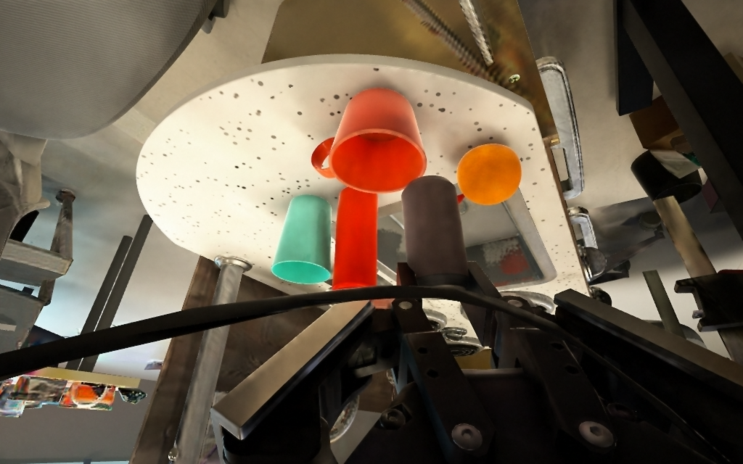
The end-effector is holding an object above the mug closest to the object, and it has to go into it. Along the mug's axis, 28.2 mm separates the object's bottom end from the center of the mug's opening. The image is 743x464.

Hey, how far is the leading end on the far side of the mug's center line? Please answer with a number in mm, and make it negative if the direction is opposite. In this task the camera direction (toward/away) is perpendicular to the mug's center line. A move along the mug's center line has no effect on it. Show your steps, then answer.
Leading end at (427, 187), mug at (377, 165)
Gap along the axis ≈ 28.2 mm
Pushed straight in, it lands at (425, 146)
Its miss has a component of 18.8 px nearer to the camera
Scale that way ≈ 1.19 px/mm
Offset = 18.8 / 1.19 = 15.8 mm
Answer: -15.8
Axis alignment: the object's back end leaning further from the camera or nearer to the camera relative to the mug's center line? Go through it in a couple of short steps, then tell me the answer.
If it were straight, the object would be seen about 53° from end-on
It's seen about 59° from end-on
Its back end leans 59 - 53 = 6° further from the camera, so its leading end points nearer to the camera
Answer: further
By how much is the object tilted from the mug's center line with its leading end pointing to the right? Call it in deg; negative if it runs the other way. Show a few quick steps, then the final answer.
Leading end at (427, 187)
30 mm back along its center line: (434, 241)
If it were straight, that would be at (429, 239)
The difference has a component of 4.8 px to the right
At about 2.14 px/mm, that's 4.8 / 2.14 = 2.2 mm
Its back end leans asin(2.2 / 30) = 4° that way, so its leading end points to the left
Answer: -4
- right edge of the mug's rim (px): (423, 165)
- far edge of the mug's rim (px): (379, 192)
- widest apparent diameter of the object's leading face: 49 px
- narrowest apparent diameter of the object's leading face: 25 px
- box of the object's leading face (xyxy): [403, 174, 452, 199]
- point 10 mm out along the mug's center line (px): (376, 179)
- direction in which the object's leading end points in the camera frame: [-0.04, -0.91, 0.41]
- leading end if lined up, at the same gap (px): (375, 205)
